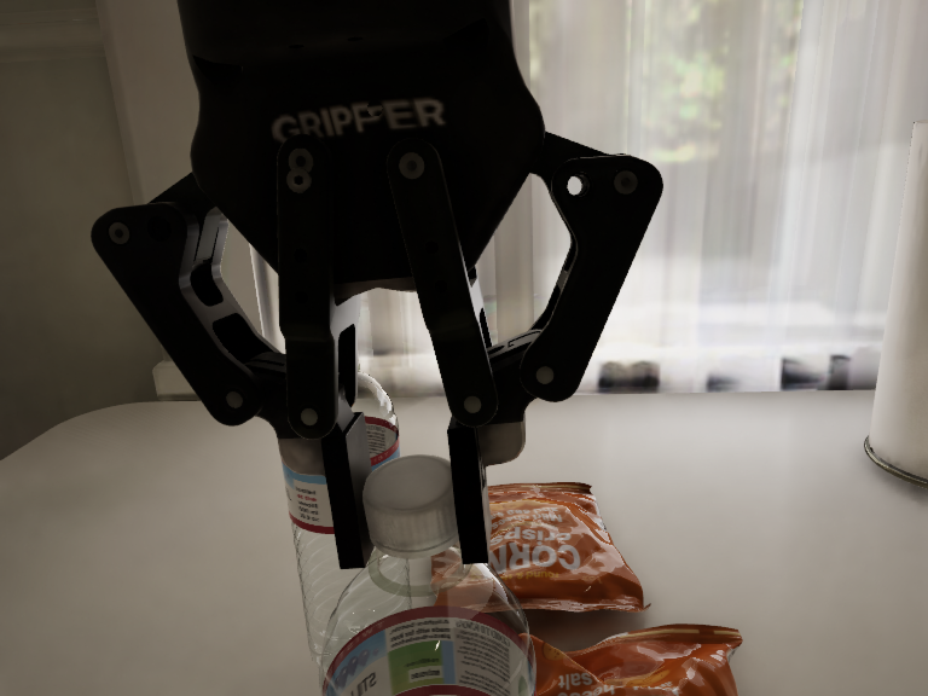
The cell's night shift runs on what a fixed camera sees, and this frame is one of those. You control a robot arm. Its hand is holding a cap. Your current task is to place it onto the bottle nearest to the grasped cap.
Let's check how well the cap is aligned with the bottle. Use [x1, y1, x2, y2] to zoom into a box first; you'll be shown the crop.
[310, 410, 510, 610]
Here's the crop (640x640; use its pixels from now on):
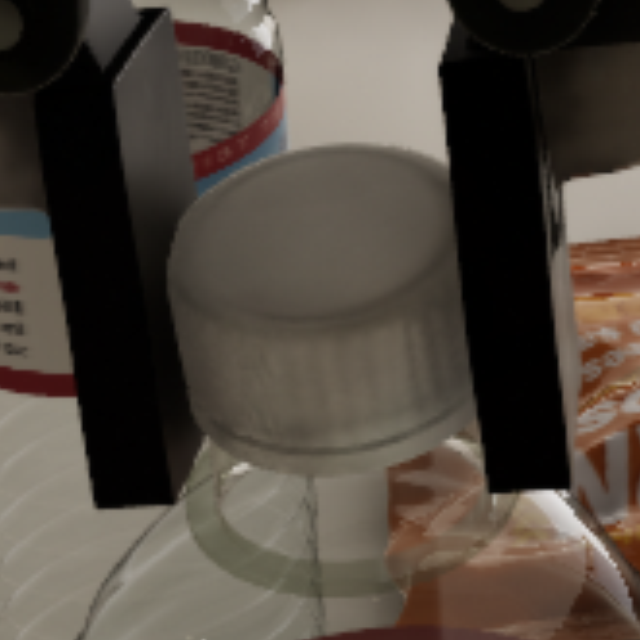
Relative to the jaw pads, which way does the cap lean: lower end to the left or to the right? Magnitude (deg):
Left, 1°
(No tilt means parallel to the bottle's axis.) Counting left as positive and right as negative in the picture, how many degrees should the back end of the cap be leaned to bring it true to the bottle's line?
-4°
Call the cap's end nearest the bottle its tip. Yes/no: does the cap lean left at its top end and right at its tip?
yes
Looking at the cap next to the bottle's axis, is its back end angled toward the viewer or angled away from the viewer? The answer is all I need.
Toward
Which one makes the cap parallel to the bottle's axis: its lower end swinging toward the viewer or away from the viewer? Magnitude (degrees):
Toward, 8°
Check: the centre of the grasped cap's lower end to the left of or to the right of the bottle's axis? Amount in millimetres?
Right, 0.4 mm
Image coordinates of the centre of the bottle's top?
[352, 475]
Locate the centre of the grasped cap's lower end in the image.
[347, 361]
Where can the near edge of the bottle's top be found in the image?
[360, 581]
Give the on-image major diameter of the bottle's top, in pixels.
336 px
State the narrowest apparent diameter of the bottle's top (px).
196 px
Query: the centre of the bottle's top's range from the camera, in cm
20.4 cm
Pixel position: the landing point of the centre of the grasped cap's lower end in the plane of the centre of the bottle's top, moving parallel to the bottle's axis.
[356, 475]
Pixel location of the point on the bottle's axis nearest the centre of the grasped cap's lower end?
[343, 362]
